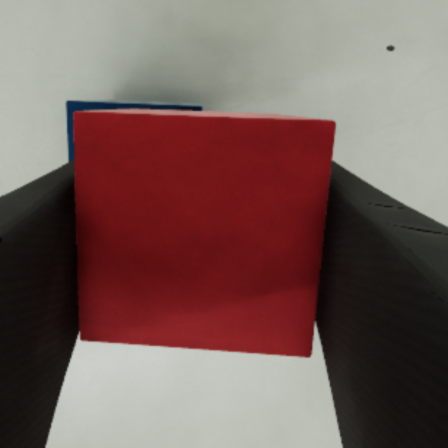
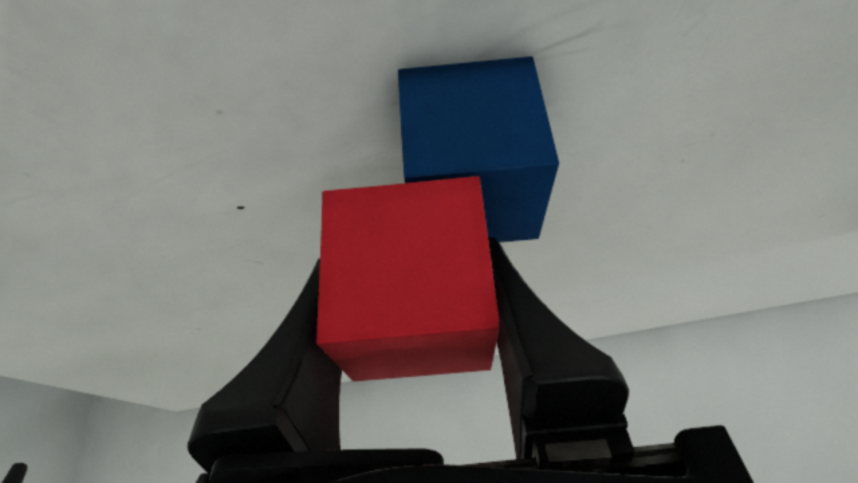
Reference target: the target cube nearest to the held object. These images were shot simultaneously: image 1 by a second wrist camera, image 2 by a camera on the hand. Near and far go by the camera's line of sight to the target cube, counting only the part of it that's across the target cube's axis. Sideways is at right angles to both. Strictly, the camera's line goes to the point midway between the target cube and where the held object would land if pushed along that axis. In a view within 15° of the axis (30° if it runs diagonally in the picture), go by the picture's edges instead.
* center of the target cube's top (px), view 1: (132, 170)
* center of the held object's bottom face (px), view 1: (201, 180)
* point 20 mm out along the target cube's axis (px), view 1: (116, 186)
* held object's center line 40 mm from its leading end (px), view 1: (198, 221)
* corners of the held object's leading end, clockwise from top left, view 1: (134, 108), (276, 113), (266, 247), (133, 240)
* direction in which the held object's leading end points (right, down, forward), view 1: [0.05, -0.15, 0.99]
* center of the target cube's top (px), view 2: (479, 212)
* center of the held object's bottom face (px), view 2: (408, 221)
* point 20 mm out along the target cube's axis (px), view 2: (486, 262)
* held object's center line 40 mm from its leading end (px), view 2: (414, 329)
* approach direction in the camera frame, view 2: [-0.07, -0.87, 0.49]
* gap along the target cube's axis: 1.7 mm
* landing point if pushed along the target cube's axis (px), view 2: (407, 217)
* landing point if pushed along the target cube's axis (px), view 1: (201, 178)
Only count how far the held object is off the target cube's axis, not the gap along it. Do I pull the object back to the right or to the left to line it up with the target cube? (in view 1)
left
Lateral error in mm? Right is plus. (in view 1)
23.9 mm
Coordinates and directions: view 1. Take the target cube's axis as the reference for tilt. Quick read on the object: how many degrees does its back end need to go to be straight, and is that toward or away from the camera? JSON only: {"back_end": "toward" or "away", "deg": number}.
{"back_end": "away", "deg": 2}
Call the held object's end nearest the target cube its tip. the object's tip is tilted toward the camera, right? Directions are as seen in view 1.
no
